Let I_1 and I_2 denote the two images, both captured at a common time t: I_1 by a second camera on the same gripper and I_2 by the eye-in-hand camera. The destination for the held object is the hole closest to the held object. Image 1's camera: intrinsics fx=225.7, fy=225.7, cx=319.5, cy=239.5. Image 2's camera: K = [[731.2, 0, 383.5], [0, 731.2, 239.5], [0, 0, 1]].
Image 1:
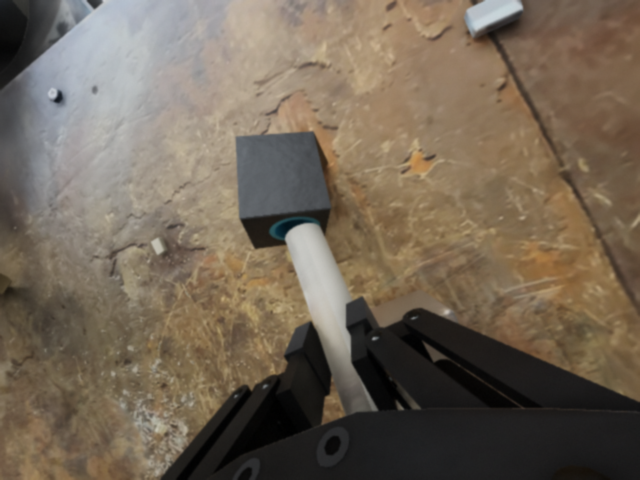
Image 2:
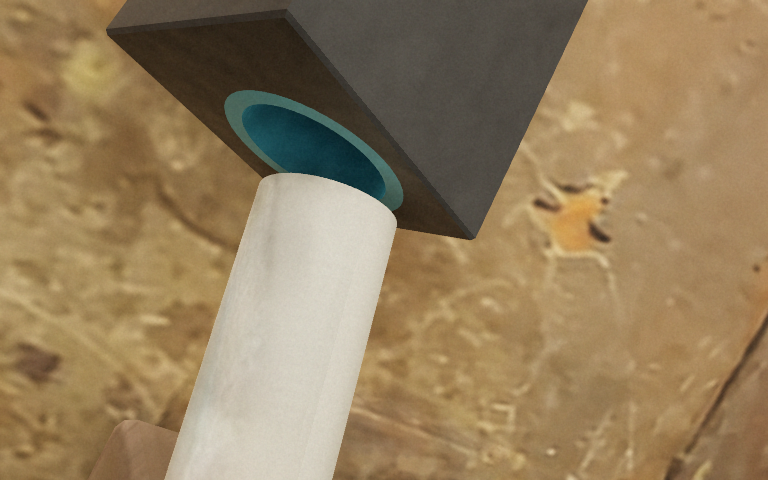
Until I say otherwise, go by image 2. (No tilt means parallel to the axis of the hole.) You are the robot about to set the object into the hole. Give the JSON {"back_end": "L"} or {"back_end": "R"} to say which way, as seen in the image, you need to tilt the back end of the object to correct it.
{"back_end": "L"}
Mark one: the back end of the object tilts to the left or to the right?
right
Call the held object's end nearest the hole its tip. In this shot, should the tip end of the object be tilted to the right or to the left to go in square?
It should be tilted to the right.
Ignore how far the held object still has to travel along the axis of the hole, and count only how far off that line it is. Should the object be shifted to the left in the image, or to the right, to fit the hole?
It should be shifted to the left.
